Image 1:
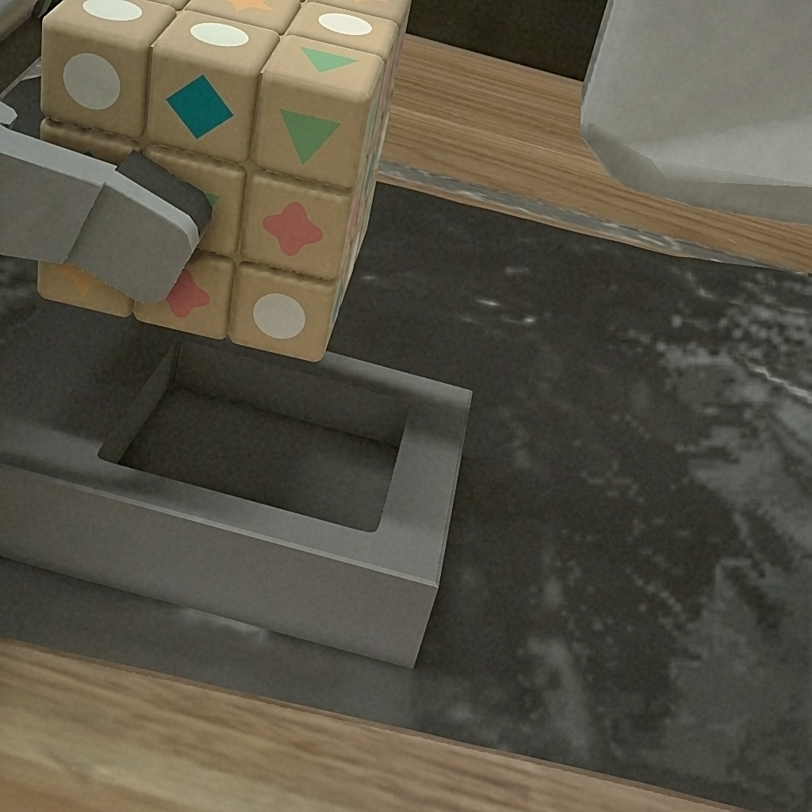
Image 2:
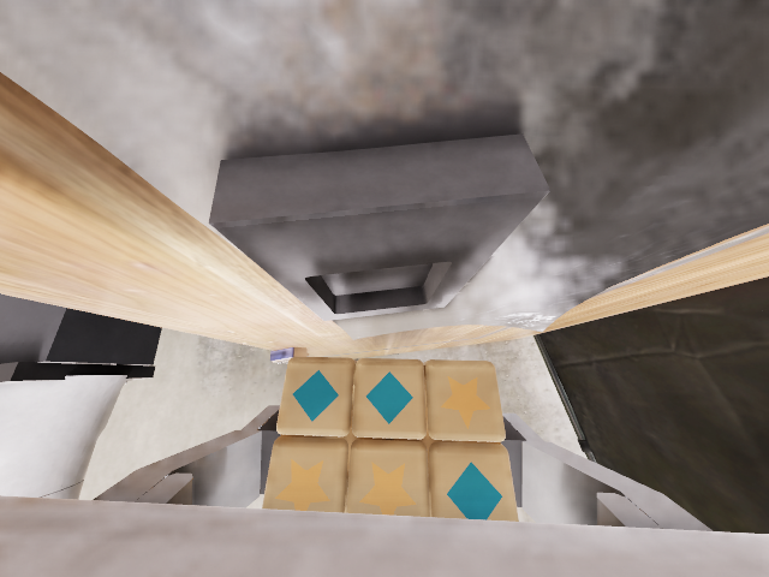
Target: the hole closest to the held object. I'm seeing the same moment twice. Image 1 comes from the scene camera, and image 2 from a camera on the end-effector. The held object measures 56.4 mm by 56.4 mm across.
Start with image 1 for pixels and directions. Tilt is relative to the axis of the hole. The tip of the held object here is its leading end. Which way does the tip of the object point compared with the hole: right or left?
Right
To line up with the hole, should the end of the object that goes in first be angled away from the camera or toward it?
toward
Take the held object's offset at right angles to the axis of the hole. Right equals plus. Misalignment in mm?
-17.7 mm
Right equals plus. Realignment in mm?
17.7 mm
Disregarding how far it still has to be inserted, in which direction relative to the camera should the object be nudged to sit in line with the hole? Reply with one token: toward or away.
toward
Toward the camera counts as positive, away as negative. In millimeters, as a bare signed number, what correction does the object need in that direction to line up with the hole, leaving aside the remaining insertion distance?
3.1
